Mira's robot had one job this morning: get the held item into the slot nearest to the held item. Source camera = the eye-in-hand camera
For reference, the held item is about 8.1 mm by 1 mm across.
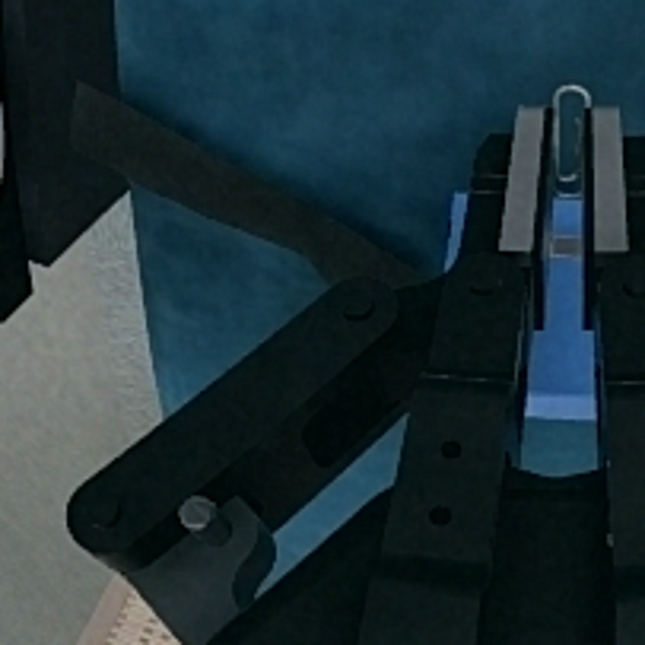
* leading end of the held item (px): (568, 197)
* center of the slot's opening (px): (575, 247)
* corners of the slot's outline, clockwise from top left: (551, 237), (600, 239), (599, 257), (549, 254)
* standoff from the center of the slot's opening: 28 mm
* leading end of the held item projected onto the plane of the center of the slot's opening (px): (565, 254)
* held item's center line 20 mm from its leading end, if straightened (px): (571, 146)

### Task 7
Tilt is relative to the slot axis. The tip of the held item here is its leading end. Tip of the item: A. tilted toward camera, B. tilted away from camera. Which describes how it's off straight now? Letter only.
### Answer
A

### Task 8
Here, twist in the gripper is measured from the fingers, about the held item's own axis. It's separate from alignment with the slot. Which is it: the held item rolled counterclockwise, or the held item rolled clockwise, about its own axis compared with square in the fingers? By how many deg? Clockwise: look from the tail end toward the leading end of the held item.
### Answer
0°
